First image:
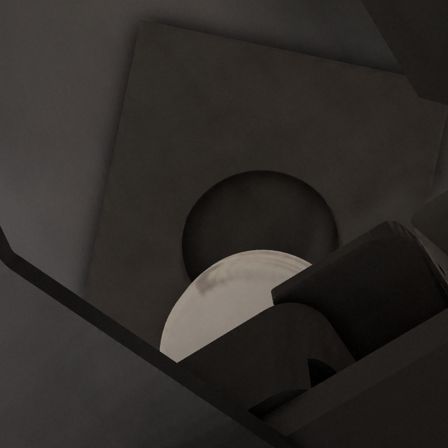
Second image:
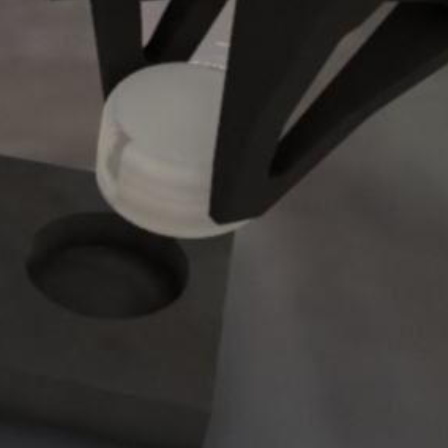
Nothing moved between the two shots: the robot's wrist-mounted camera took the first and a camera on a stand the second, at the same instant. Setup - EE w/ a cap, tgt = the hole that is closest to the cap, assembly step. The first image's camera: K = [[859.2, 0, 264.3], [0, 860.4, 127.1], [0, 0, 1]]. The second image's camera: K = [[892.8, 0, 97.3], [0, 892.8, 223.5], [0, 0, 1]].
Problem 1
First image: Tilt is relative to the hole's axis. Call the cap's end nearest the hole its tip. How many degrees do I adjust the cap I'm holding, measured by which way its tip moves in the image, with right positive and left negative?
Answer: -9.5°
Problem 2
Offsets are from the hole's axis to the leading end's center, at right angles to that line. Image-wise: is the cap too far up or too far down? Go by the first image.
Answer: Too far down
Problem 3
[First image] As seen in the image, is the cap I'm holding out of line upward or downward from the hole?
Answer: downward
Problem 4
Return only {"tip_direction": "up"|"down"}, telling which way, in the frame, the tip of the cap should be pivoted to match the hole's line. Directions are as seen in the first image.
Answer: {"tip_direction": "up"}
